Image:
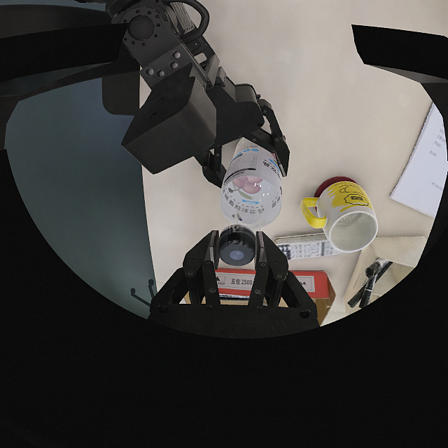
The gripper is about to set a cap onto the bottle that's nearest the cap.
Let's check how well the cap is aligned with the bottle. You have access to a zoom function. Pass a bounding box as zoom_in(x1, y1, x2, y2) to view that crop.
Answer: zoom_in(200, 190, 300, 290)
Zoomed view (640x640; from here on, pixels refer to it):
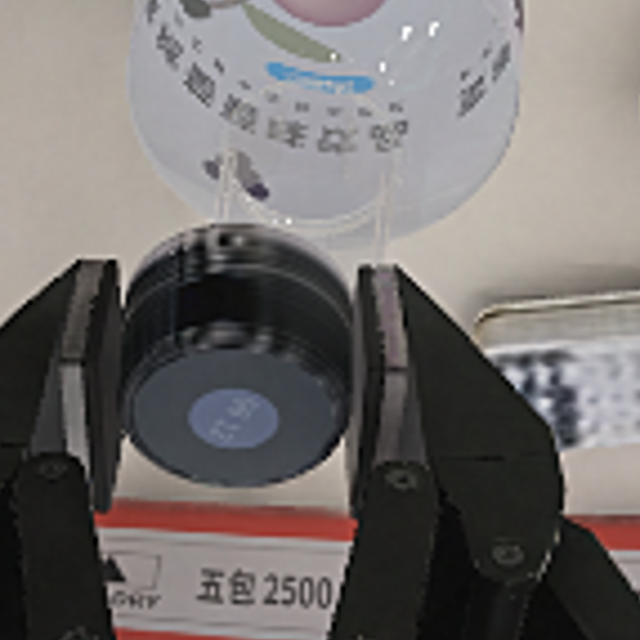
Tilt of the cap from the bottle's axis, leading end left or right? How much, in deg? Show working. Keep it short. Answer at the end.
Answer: Leading end at (238, 309)
20 mm back along its center line: (232, 417)
If it were straight, that would be at (219, 412)
The difference has a component of 14.2 px right
At about 7.86 px/mm, that's 14.2 / 7.86 = 1.8 mm
Its rear end leans asin(1.8 / 20) = 5° that way, so its leading end points left
So: left, 5 deg
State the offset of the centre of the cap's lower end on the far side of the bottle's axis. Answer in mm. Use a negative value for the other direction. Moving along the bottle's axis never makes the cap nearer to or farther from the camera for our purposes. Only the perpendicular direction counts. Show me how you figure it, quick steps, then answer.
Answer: Leading end at (238, 309), bottle at (298, 240)
Gap along the axis ≈ 9.5 mm
Pushed straight on, it lands at (246, 264)
Its miss has a component of 32.5 px away from the camera
Scale that way ≈ 5.46 px/mm
Offset = 32.5 / 5.46 = 6.0 mm
So: 6.0
